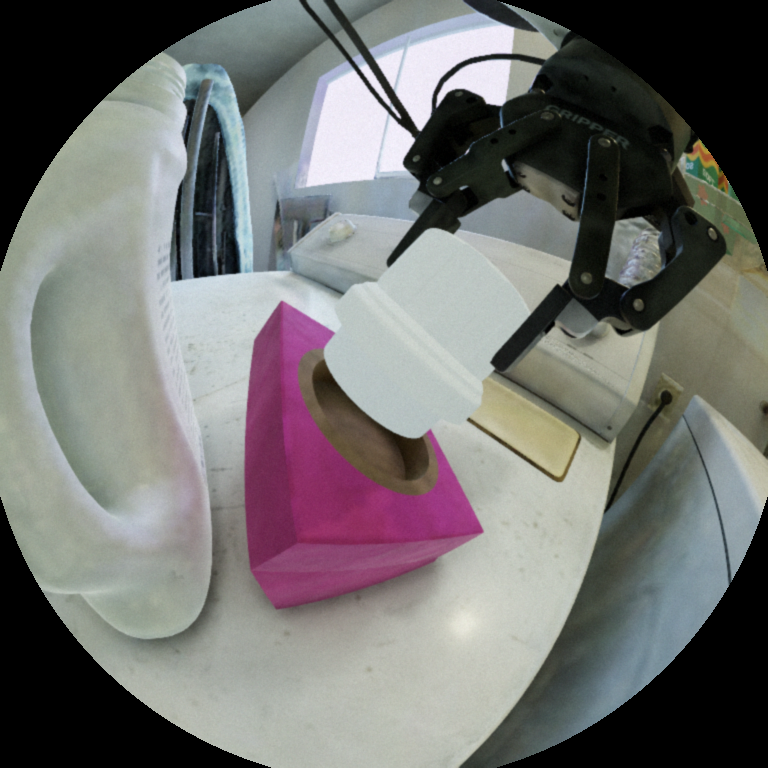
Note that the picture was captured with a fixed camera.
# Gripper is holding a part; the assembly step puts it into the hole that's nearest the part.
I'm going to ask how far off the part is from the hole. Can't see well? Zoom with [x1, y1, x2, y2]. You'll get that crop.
[190, 120, 530, 460]
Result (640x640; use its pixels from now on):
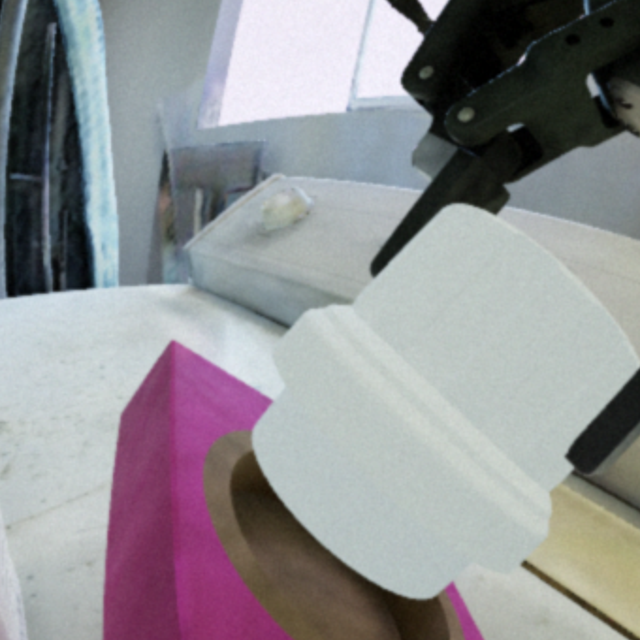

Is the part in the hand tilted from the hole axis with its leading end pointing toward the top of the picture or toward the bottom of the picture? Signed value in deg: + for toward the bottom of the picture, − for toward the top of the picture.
2

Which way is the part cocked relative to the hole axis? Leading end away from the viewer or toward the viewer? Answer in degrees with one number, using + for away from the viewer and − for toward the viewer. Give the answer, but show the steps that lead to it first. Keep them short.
If it were straight, the part would be seen about 69° from end-on
It's seen about 71° from end-on
Its back end leans 71 - 69 = 2° away from the viewer, so its leading end points toward the viewer
Answer: -2

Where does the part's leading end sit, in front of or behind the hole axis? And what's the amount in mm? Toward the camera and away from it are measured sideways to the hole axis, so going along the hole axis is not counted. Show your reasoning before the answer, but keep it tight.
Leading end at [352, 503], hole at [350, 553]
Gap along the axis ≈ 2.3 mm
Pushed straight in, it lands at [345, 509]
Its miss has a component of 26.4 px away from the viewer
Scale that way ≈ 1.75 px/mm
Offset = 26.4 / 1.75 = 15.1 mm
Answer: behind, 15.1 mm
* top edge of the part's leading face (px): [266, 419]
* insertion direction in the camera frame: [-0.68, 0.66, 0.33]
